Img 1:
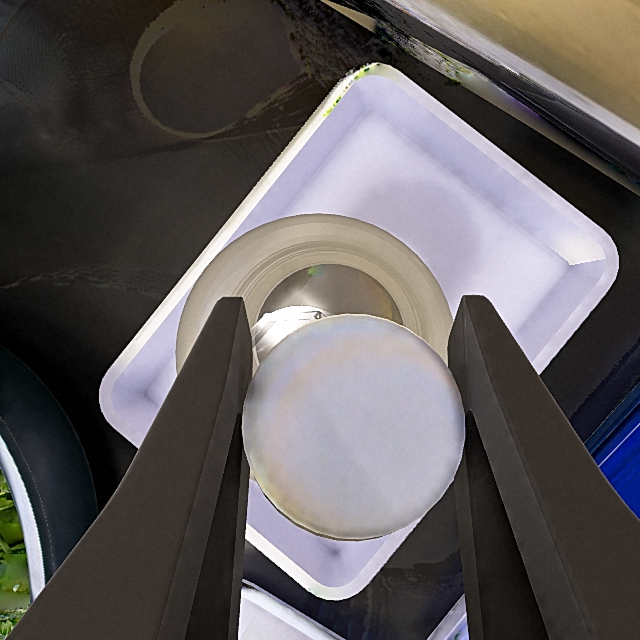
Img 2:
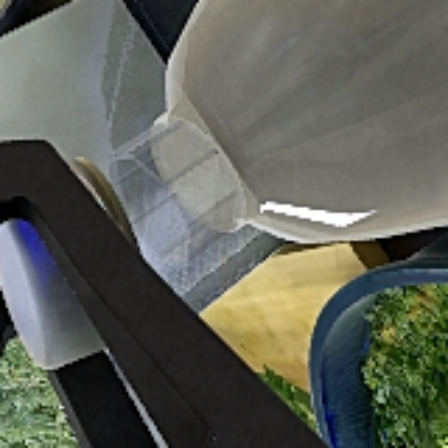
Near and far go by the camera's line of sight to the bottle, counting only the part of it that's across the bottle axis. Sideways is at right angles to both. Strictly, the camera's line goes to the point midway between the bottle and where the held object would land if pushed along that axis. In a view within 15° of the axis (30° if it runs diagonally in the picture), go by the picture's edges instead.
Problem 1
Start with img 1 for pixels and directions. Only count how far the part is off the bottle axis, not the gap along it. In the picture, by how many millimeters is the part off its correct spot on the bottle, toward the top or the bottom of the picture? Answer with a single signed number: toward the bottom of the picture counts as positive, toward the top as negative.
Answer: +7 mm

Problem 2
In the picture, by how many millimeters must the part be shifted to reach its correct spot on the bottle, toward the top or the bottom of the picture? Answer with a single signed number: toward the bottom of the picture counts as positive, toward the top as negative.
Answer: -7 mm

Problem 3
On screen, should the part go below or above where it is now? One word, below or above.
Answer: above

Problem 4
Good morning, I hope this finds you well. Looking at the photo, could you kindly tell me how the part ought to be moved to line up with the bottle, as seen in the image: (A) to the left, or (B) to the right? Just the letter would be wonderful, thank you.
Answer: A

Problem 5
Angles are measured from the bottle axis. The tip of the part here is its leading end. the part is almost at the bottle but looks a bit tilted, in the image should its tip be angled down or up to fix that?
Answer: its tip should be angled up.

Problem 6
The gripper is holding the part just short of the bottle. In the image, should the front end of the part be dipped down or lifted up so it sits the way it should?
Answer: up
